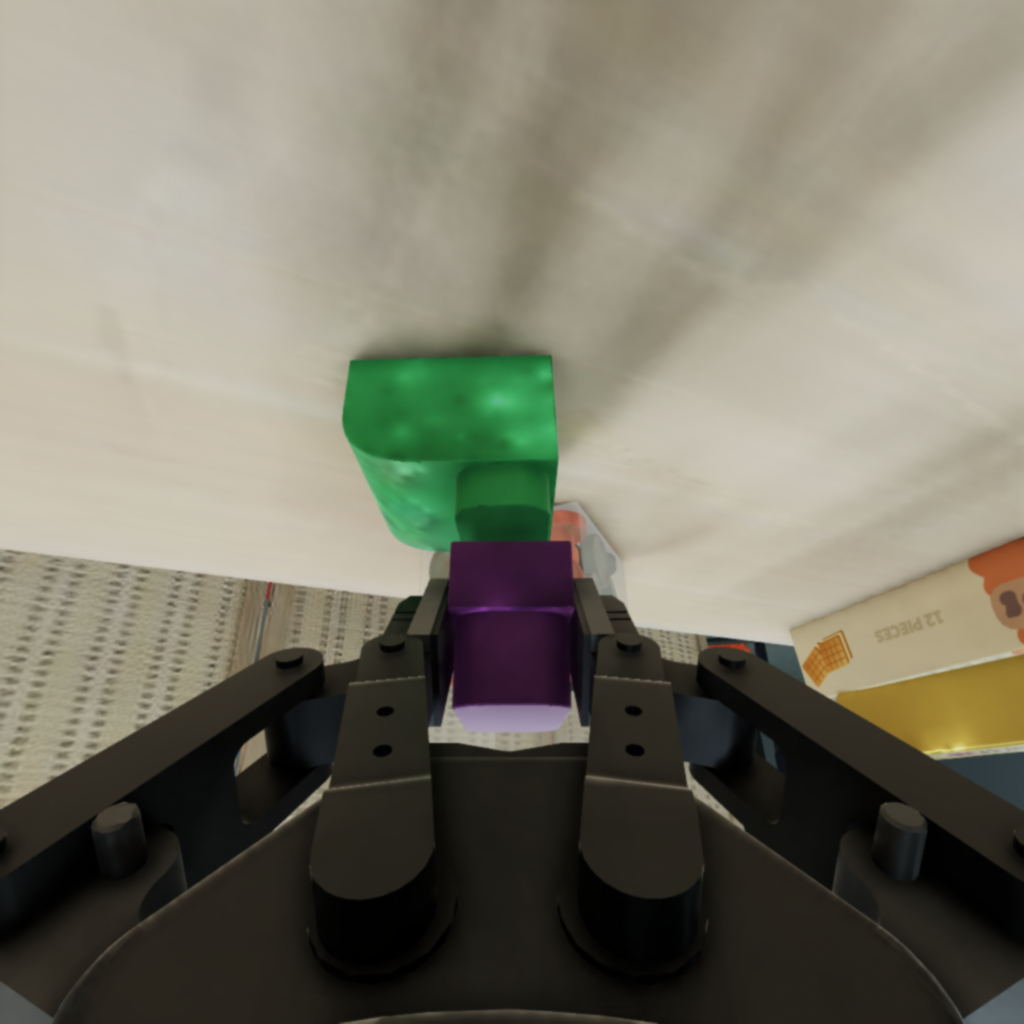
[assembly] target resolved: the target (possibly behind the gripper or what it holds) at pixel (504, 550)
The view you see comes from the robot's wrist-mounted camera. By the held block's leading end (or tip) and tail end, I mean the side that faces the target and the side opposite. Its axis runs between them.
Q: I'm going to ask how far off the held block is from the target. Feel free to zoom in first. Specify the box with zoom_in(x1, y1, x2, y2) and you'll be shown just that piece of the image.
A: zoom_in(300, 430, 650, 780)
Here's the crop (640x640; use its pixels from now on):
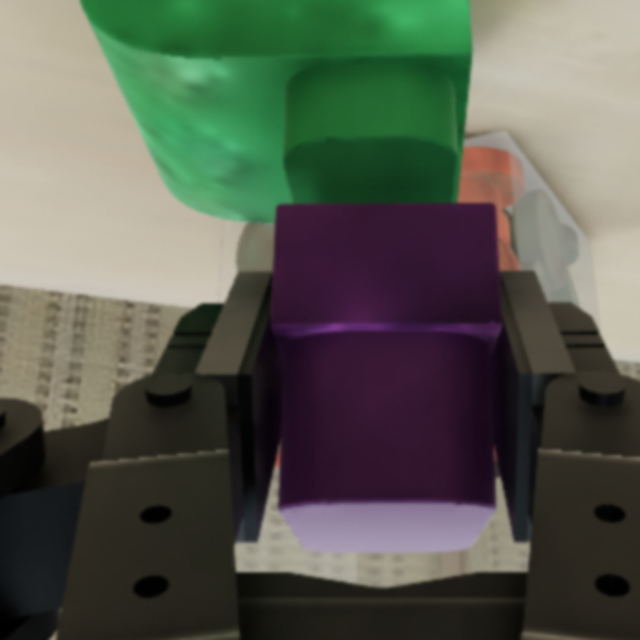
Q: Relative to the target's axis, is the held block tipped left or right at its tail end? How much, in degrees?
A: left, 1°
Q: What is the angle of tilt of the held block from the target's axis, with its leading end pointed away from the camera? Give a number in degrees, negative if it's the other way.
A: -1
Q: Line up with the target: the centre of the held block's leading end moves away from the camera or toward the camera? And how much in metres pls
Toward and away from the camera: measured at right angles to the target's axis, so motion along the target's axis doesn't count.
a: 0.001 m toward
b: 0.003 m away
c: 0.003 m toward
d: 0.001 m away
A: b
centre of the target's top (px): (374, 219)
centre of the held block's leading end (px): (386, 279)
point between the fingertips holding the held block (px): (386, 349)
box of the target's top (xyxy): [282, 138, 458, 280]
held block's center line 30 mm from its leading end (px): (387, 467)
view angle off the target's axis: 66°
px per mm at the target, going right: 5.8
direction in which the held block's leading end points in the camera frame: [-0.01, -0.89, 0.45]
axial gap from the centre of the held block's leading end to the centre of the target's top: 0.012 m
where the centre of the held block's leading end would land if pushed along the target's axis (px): (384, 212)
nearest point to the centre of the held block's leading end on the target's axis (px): (375, 286)
